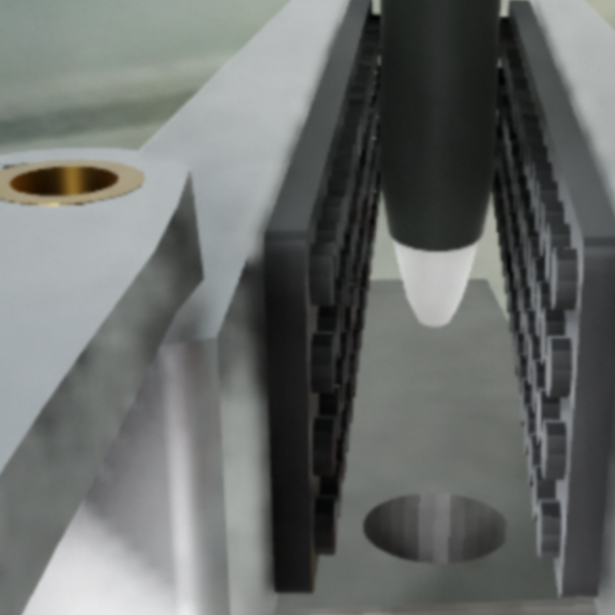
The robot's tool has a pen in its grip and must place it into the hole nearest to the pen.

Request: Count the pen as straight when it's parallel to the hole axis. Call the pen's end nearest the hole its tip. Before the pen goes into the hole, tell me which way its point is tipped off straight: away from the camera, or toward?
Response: Away
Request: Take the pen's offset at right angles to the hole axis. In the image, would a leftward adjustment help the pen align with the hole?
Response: No
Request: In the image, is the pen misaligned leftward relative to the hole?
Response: Yes
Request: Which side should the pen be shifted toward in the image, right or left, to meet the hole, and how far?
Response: Right, 1 mm
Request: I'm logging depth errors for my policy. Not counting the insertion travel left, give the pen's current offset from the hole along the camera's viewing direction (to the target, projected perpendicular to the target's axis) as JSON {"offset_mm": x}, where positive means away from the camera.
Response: {"offset_mm": -2}
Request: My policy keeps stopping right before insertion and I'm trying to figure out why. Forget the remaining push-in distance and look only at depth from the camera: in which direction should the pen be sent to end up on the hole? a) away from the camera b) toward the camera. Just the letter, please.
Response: a
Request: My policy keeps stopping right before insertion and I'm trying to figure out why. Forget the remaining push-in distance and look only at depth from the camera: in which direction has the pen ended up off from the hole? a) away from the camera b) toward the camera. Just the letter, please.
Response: b
